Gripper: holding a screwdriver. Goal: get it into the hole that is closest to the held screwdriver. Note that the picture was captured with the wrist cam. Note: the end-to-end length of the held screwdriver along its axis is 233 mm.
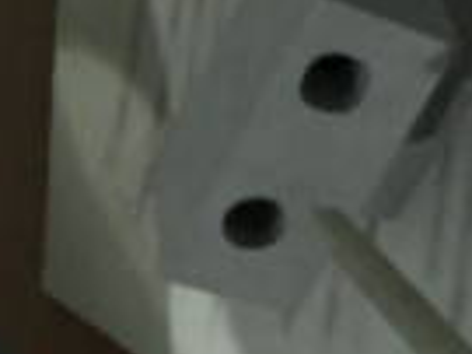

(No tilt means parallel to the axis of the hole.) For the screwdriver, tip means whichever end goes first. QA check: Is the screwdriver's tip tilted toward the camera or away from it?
The tip is tilted 7° away from the camera.

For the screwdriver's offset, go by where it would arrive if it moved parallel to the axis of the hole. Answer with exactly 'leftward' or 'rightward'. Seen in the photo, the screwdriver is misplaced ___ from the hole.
leftward

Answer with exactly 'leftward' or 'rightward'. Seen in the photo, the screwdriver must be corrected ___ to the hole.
rightward

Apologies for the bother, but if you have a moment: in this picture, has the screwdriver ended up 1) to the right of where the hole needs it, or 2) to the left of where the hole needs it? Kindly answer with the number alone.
2

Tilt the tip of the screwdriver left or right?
Right

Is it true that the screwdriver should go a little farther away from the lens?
No

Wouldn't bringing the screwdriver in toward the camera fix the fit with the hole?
Yes

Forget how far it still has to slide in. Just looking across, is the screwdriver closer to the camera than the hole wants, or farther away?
farther away
